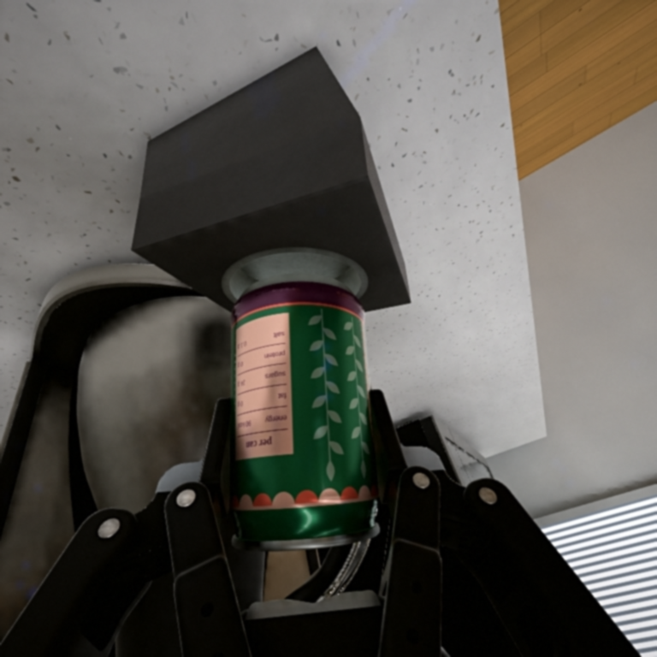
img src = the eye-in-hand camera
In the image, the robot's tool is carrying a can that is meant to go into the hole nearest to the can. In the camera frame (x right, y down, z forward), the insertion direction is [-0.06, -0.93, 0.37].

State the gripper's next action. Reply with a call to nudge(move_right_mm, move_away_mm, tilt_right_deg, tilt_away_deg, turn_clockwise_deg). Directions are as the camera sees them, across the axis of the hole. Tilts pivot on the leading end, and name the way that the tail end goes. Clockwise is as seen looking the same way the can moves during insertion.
nudge(-0.5, 4.4, 0, 2, 0)
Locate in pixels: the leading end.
(297, 303)
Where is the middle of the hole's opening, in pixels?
(296, 289)
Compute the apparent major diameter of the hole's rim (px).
131 px
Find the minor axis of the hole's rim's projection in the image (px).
63 px
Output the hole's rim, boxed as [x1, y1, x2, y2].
[229, 252, 360, 315]
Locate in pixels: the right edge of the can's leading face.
(354, 301)
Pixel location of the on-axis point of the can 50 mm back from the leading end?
(301, 415)
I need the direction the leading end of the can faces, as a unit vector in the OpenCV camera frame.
[-0.07, -0.91, 0.40]
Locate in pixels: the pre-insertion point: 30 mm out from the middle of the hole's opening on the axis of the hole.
(298, 349)
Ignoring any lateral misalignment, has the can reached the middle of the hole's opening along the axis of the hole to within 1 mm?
no
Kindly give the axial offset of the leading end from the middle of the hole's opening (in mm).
9.7 mm
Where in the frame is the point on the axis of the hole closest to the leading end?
(296, 307)
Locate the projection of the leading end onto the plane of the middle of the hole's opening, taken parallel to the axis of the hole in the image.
(297, 284)
